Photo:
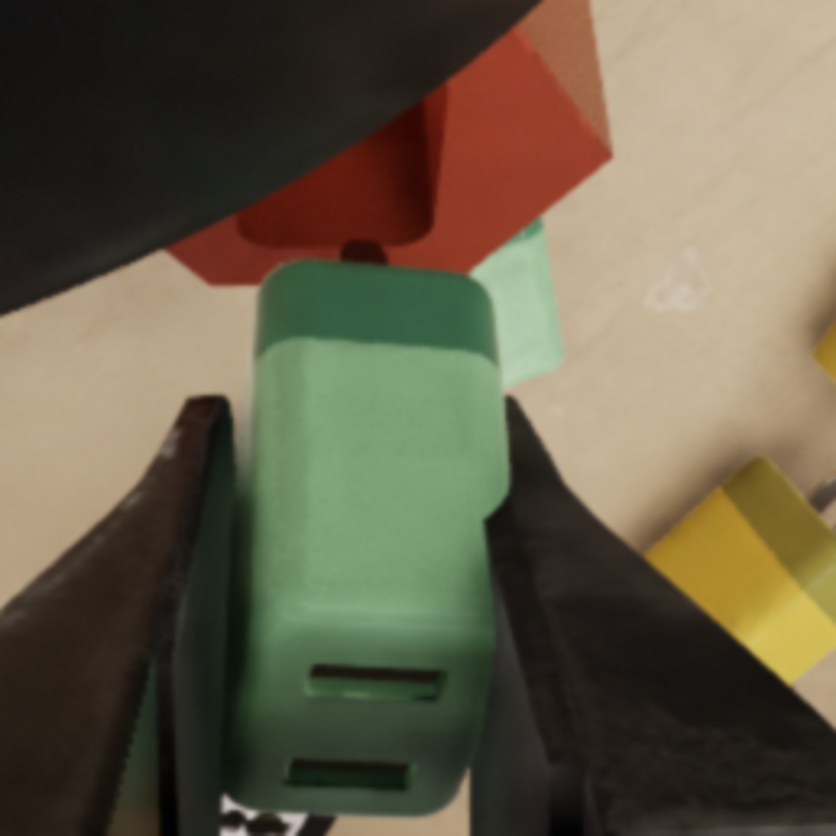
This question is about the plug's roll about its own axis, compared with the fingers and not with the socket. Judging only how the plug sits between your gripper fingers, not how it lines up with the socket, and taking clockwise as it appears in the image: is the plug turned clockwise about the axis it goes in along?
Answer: Yes
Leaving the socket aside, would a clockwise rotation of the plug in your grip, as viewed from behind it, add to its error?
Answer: Yes
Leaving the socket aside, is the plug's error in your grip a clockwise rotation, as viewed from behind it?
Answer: Yes
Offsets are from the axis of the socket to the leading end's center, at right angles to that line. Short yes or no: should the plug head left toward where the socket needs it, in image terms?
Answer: Yes
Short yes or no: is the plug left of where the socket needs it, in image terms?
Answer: No
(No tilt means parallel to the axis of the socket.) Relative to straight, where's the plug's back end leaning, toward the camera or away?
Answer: It's leaning toward the camera.
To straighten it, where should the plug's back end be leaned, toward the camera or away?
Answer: It should be leaned away from the camera.
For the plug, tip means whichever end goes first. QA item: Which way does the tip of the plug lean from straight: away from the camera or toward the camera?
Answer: The tip leans 14° away from the camera.
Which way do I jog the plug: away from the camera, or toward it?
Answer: toward
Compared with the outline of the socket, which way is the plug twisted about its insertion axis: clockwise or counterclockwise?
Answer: It's twisted clockwise.
